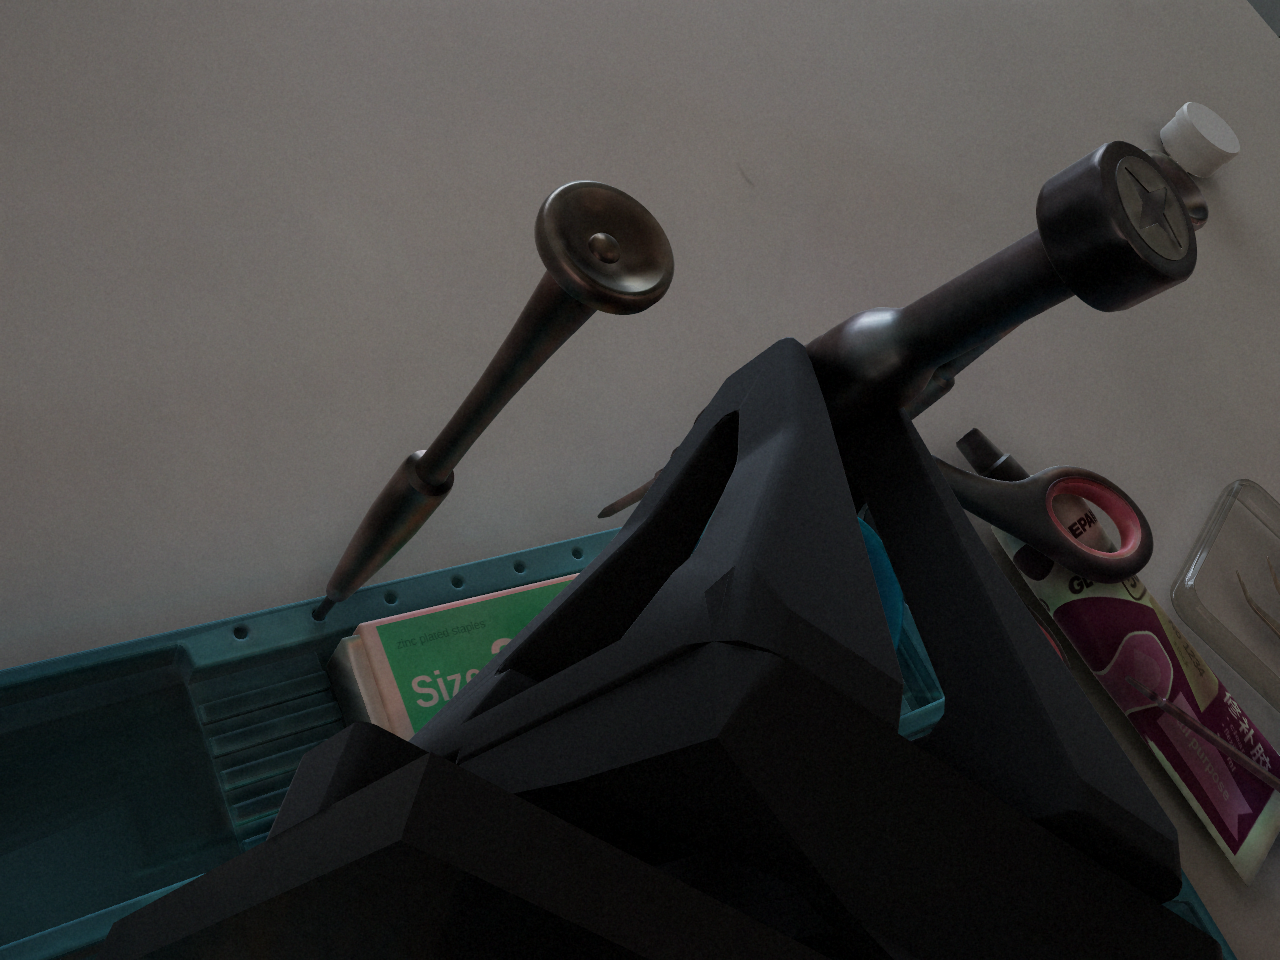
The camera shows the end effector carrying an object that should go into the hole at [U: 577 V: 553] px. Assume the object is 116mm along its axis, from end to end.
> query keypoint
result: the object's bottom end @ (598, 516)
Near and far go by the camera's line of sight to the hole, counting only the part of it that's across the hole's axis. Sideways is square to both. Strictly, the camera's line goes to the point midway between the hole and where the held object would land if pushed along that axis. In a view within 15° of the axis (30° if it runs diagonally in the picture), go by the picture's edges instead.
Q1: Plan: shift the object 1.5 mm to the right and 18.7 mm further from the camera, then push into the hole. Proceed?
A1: Not yet. Tilt the object's top 13° to the left and 3° further from the camera, pivoting on its leading end. Then make that move, and push it straight in.
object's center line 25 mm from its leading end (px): (676, 473)
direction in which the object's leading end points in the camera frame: [-0.56, 0.32, 0.76]
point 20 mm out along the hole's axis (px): (614, 509)
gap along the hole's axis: 37.6 mm
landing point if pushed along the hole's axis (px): (526, 603)
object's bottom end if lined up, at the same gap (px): (651, 466)
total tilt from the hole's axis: 13°
